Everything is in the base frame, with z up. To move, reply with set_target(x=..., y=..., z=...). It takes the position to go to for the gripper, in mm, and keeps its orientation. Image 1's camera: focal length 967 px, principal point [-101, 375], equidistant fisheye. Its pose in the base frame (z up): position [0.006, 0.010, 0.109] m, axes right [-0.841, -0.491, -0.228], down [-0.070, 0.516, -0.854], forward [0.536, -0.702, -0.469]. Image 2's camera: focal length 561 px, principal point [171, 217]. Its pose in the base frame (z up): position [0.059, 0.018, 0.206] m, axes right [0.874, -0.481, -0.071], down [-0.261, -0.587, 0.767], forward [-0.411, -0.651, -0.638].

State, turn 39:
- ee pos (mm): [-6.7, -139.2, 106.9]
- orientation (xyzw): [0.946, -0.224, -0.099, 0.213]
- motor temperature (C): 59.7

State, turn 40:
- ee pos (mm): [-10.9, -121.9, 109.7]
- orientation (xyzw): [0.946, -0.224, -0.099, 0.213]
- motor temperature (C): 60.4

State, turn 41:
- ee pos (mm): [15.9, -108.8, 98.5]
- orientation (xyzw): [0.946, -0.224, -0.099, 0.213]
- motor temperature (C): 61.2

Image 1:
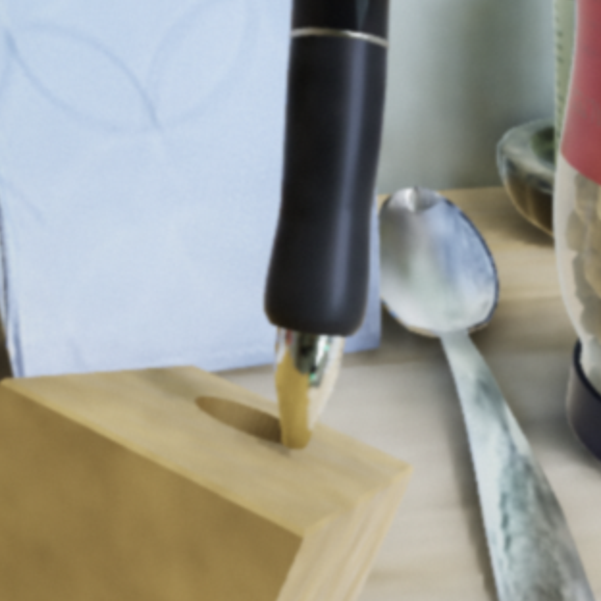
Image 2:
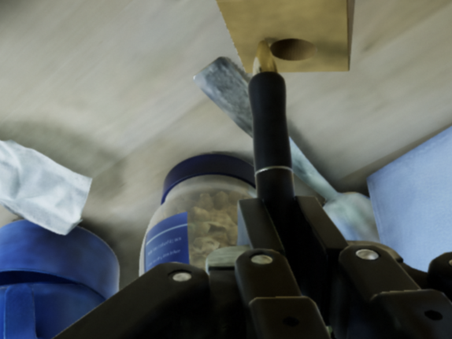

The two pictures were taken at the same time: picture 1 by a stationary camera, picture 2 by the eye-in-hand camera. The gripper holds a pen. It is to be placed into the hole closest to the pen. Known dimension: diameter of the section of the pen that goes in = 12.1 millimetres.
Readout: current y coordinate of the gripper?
-108.8 mm
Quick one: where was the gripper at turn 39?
[-6.7, -139.2, 106.9]
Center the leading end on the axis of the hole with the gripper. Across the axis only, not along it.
set_target(x=22.9, y=-118.4, z=96.4)
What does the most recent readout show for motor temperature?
61.2 C
